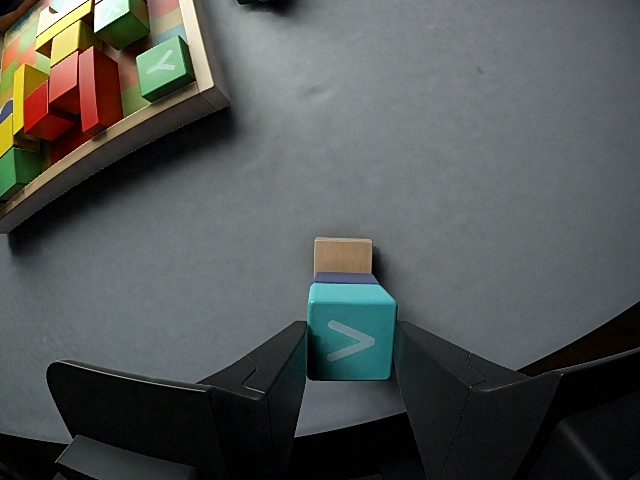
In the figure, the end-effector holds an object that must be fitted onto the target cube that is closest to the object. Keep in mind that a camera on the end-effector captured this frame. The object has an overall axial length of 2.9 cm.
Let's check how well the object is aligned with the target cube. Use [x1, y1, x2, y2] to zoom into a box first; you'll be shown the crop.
[270, 240, 410, 380]
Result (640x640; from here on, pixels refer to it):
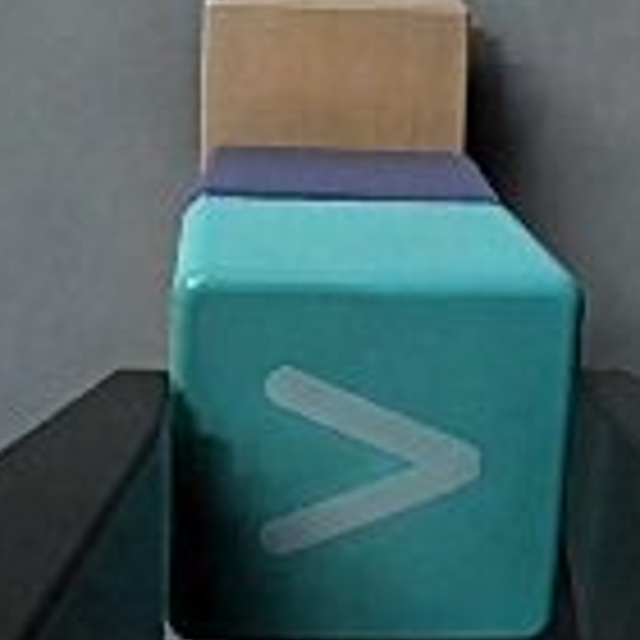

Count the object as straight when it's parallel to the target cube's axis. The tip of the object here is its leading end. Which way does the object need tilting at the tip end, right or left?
Right

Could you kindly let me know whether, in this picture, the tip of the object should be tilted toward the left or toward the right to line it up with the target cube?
The tip should be tilted toward the right.

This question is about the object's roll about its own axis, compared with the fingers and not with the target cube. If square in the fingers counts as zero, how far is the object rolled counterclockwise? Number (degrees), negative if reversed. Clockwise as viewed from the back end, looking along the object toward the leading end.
-1

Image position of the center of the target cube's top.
(341,350)

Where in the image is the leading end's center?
(343,356)

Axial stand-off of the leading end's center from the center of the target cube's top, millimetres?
3.0 mm

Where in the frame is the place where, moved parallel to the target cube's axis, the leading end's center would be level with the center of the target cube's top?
(342,347)

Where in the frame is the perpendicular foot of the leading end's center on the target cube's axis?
(342,360)
